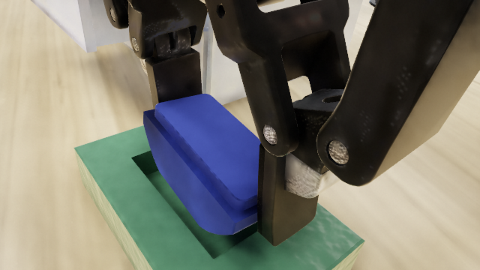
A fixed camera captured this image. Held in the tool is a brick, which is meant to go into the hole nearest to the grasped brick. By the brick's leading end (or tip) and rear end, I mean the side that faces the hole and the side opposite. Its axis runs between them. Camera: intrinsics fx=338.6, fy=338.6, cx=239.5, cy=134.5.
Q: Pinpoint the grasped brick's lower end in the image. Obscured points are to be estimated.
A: (212, 183)

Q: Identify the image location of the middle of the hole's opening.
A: (200, 185)

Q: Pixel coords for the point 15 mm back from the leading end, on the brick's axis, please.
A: (217, 155)

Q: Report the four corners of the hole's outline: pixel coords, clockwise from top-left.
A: (130, 157), (191, 135), (280, 216), (213, 259)

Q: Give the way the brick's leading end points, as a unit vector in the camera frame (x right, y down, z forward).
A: [-0.18, 0.79, 0.59]

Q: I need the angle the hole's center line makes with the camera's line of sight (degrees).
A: 45

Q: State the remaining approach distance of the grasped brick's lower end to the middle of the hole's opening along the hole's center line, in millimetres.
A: 4.8 mm

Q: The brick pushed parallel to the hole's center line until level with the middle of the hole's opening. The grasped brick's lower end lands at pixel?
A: (212, 191)

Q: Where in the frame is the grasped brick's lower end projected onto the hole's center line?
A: (200, 176)

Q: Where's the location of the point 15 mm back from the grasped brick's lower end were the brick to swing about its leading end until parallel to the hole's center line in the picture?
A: (214, 155)

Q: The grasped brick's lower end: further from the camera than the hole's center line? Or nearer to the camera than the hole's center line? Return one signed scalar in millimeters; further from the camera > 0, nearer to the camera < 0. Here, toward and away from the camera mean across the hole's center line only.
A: -3.5

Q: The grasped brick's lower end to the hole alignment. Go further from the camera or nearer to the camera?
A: further

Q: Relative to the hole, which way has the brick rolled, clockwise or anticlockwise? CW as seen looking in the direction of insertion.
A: clockwise

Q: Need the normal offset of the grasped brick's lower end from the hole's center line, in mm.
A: 6.1
